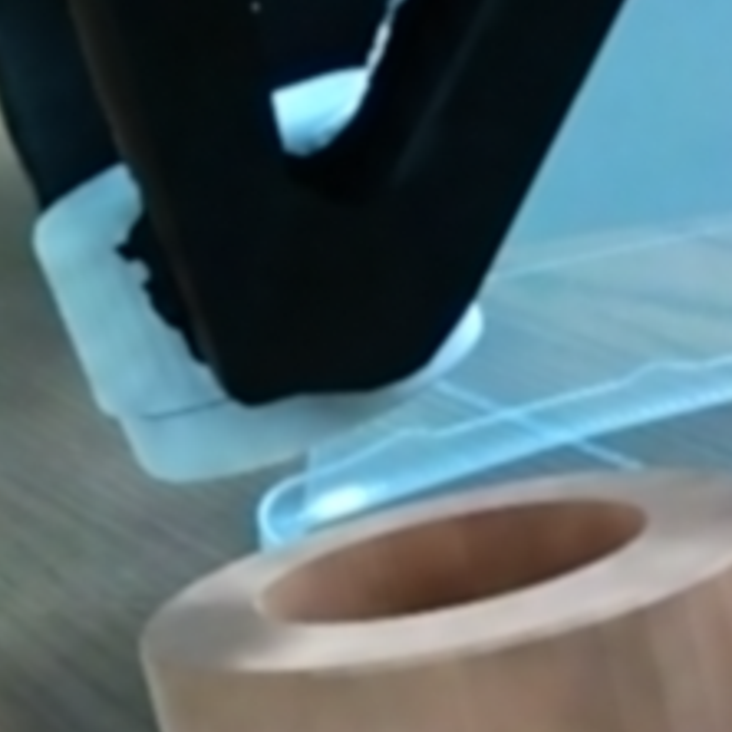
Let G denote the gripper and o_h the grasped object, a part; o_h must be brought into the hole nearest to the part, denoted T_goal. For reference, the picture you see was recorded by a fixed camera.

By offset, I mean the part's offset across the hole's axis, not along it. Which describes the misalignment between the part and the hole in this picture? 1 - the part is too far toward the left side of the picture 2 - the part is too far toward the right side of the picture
1

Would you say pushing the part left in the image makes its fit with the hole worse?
Yes

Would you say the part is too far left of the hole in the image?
Yes

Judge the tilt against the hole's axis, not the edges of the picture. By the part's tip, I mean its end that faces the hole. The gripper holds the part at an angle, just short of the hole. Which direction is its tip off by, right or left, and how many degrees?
Right, 9 degrees

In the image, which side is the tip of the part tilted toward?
Right

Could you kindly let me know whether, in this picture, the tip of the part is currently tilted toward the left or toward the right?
The tip is tilted toward the right.

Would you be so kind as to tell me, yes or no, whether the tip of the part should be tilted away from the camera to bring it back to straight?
No
